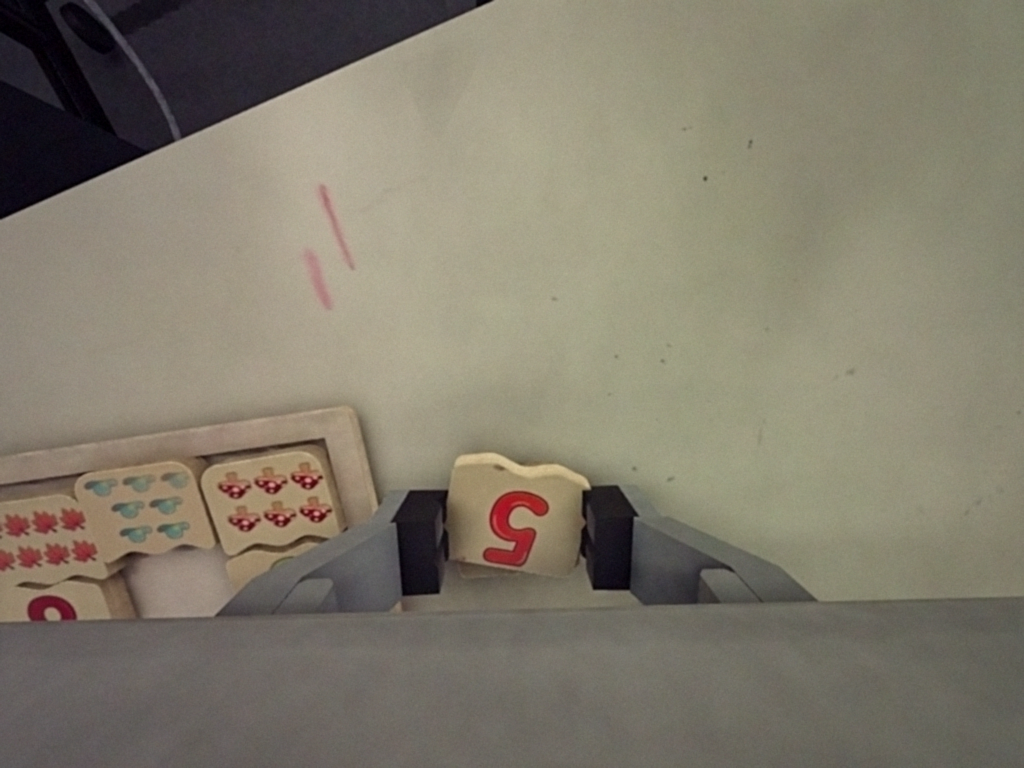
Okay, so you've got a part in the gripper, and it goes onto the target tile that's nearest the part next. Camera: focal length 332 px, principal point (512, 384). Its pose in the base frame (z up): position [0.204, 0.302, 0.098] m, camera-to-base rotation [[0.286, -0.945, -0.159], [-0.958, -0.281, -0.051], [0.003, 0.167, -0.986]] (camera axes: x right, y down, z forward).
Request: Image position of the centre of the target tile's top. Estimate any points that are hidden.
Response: (515, 529)
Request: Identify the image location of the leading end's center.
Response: (514, 507)
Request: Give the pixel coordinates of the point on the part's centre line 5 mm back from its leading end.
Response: (515, 517)
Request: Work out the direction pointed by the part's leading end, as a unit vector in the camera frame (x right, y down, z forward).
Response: [-0.01, -0.18, 0.98]
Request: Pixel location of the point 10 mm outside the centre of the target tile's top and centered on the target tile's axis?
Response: (516, 553)
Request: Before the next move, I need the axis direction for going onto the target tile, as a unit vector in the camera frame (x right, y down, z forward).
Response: [0.00, -0.17, 0.99]
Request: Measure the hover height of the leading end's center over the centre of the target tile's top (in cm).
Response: 0.3 cm
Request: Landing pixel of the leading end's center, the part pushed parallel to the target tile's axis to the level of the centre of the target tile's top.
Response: (514, 501)
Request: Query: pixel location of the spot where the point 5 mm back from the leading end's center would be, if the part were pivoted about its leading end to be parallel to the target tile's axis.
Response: (515, 517)
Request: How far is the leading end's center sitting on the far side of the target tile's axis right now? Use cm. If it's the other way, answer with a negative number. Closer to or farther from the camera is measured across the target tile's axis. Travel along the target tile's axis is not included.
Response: -0.9
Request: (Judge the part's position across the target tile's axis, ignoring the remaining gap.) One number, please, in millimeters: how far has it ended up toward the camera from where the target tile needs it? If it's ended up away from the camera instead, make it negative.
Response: +9 mm
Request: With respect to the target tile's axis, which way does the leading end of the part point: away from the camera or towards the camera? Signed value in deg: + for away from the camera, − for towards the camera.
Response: -0.6
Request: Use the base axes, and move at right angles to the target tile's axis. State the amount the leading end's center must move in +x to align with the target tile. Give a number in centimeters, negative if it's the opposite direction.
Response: -0.8
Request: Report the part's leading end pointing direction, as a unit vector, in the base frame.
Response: [0.01, 0.01, -1.00]
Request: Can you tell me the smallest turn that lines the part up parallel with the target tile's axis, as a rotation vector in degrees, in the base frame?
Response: [-1, 0, 0]
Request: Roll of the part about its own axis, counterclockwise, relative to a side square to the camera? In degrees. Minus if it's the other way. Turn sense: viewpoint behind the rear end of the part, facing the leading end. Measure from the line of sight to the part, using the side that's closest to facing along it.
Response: -13.3
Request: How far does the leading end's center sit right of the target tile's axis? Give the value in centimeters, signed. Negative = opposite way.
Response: 0.0
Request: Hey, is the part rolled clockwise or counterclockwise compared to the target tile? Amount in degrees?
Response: Clockwise, 16.8°
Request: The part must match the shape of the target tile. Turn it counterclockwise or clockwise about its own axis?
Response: Counterclockwise
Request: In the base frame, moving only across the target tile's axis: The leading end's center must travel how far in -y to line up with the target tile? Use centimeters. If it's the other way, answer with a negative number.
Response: 0.3
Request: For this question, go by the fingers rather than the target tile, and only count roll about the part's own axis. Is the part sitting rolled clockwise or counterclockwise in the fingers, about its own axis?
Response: Clockwise
